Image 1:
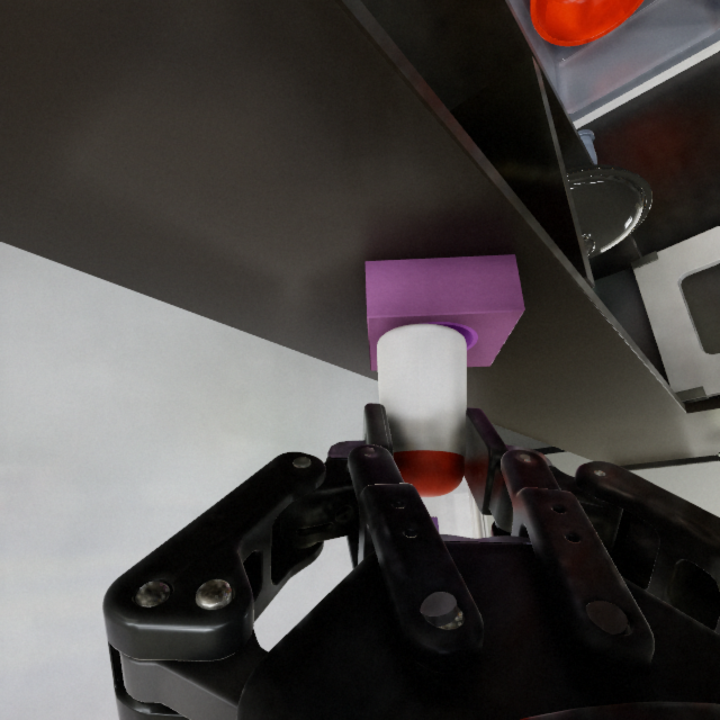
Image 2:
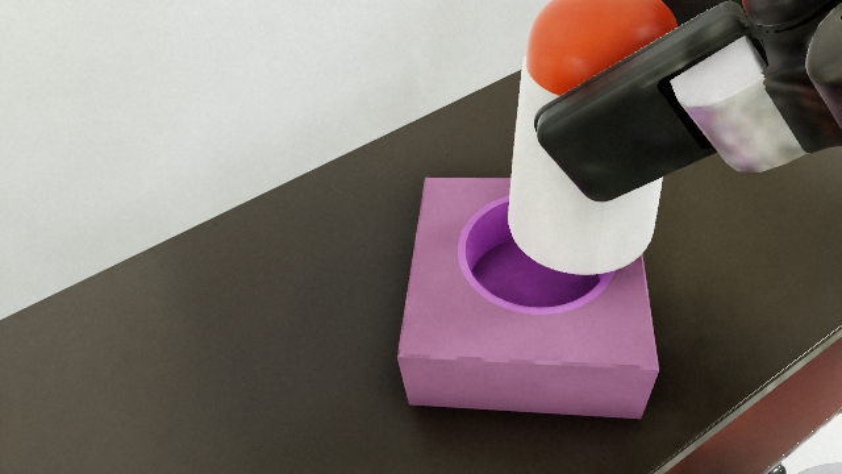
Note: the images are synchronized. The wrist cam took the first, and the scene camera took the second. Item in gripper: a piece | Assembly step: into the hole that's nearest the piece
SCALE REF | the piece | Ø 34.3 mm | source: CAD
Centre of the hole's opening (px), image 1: (429, 343)
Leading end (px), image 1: (420, 341)
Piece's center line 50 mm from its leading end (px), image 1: (423, 471)
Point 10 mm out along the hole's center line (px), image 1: (431, 365)
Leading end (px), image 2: (578, 225)
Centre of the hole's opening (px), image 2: (536, 248)
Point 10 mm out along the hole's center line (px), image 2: (537, 221)
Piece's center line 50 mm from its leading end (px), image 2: (601, 39)
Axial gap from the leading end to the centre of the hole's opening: 3.5 mm
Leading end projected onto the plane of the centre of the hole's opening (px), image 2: (577, 234)
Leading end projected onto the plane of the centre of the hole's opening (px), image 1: (420, 333)
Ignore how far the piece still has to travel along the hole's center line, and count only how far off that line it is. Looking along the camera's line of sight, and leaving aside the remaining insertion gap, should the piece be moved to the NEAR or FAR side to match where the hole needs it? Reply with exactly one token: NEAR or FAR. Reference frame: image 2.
NEAR
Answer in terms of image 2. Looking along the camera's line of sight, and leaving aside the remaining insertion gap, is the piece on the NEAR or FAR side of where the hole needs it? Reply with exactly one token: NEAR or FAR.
FAR
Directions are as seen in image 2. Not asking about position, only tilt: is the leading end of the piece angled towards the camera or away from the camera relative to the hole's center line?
Towards
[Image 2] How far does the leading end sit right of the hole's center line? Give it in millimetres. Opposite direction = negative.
9.7
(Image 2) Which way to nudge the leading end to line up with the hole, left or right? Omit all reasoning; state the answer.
Left
